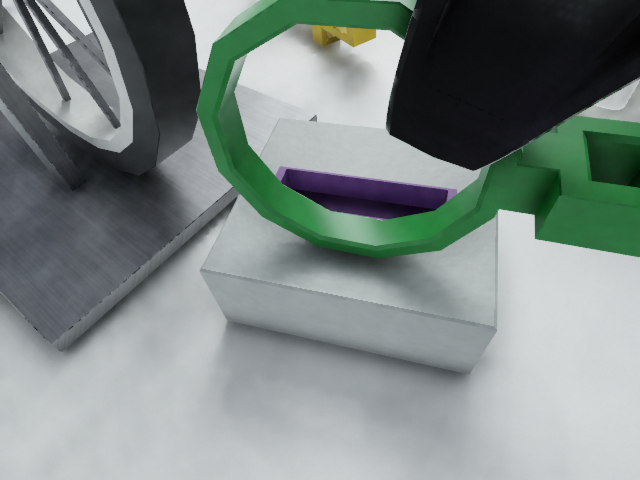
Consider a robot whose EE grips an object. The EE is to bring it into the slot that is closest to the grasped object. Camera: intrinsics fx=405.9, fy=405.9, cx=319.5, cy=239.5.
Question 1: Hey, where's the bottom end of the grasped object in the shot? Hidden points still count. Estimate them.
(352, 237)
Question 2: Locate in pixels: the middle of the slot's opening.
(359, 195)
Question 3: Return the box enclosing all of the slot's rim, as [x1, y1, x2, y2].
[271, 168, 448, 227]
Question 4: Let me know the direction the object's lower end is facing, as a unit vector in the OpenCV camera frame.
[0.07, 0.60, 0.80]
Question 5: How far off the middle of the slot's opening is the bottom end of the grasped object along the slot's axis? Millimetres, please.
3 mm
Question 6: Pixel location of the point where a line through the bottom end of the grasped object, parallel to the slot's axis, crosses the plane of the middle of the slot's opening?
(352, 243)
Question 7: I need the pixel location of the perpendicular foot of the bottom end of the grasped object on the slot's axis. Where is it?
(359, 189)
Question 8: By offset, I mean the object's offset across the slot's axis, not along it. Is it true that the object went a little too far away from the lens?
No
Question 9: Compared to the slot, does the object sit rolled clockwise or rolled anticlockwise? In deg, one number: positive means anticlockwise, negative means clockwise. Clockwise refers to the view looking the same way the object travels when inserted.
-2
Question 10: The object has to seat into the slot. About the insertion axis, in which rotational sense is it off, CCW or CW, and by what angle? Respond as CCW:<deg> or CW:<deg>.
CW:2
